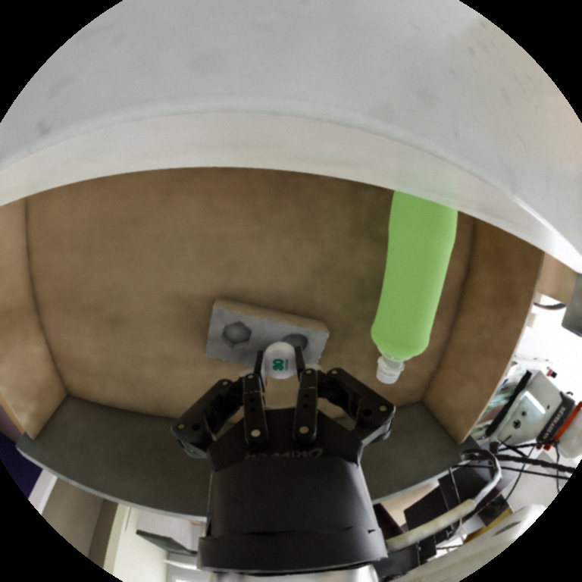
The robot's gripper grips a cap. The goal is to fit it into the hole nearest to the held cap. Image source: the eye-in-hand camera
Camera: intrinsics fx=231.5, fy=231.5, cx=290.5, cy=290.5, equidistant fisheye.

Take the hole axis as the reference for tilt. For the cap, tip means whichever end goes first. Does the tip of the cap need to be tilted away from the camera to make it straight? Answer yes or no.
no

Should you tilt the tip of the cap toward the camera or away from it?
toward

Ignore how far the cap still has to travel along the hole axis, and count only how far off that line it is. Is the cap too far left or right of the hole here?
left
